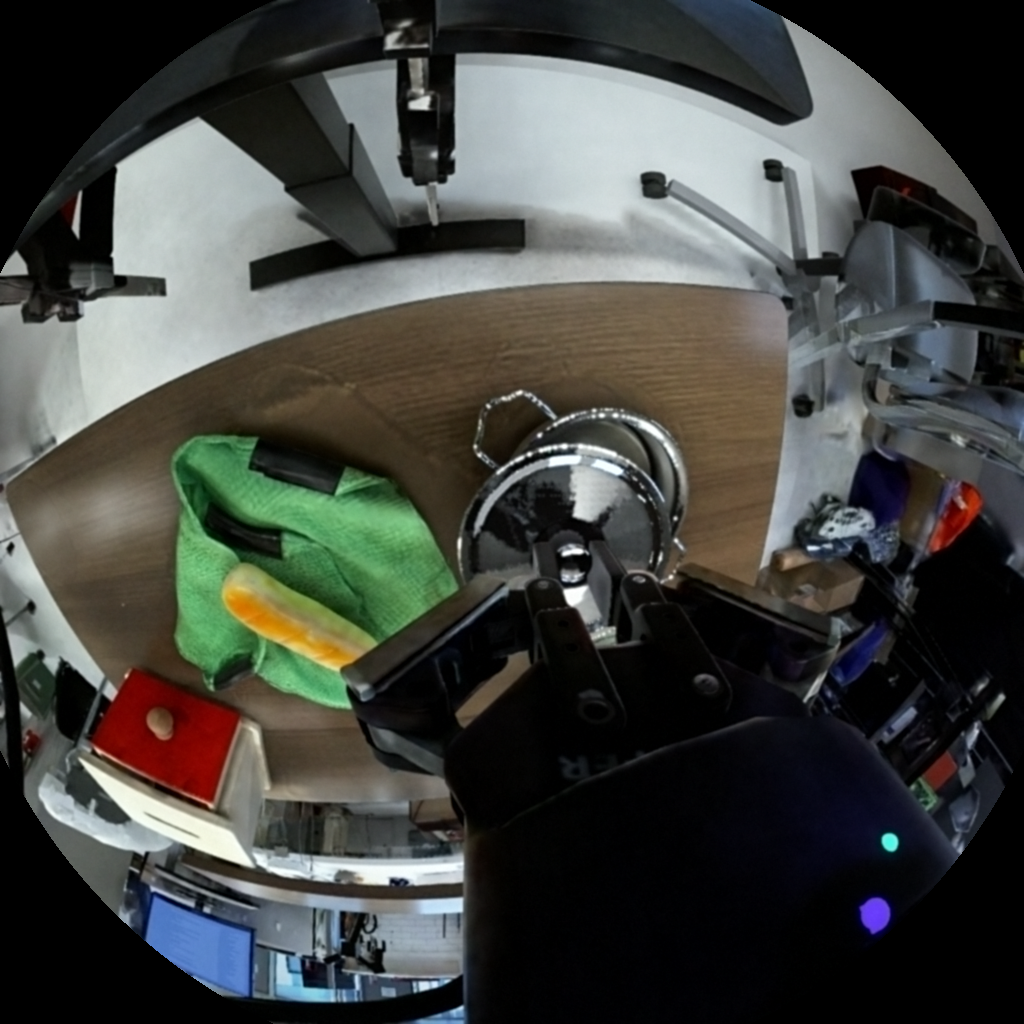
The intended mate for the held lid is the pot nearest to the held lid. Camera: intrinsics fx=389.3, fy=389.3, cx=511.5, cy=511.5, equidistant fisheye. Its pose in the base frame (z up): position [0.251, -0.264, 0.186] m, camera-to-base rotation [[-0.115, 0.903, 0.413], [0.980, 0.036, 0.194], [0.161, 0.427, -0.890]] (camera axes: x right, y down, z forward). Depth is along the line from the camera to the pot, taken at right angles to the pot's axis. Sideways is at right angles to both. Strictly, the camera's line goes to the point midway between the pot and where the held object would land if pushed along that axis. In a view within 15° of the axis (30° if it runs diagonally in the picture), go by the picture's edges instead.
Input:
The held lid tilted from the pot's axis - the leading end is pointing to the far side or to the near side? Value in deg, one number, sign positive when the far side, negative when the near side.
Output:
11
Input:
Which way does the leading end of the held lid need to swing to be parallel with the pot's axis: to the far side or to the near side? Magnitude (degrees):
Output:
near side, 11 degrees
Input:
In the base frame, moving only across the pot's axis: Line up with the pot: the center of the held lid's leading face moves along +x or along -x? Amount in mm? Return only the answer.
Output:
-x, 14.3 mm
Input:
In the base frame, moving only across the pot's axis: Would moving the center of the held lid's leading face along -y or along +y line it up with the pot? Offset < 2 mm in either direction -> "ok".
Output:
+y
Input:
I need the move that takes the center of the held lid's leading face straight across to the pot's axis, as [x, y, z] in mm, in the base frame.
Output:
[-14.3, 17.8, 0.0]
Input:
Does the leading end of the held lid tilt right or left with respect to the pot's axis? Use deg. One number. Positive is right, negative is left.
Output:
2
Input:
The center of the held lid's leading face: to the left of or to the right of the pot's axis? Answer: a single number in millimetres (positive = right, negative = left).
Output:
-22.9
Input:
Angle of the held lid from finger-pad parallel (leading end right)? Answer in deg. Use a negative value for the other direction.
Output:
1
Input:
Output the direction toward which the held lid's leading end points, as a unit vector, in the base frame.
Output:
[0.13, 0.15, -0.98]
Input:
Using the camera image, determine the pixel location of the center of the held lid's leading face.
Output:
[568, 552]
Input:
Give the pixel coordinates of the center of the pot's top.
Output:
[601, 513]
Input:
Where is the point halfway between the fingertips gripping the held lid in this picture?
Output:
[569, 561]
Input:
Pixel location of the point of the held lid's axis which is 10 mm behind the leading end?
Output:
[572, 562]
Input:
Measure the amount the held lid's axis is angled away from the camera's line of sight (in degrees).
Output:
25 degrees
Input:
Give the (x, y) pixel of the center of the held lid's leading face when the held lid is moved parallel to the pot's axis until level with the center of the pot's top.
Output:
[560, 539]
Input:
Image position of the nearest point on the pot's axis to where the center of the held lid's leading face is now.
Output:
[611, 525]
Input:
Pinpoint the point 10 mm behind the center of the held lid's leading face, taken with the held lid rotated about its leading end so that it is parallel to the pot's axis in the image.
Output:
[574, 564]
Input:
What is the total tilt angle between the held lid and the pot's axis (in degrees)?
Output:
11 degrees
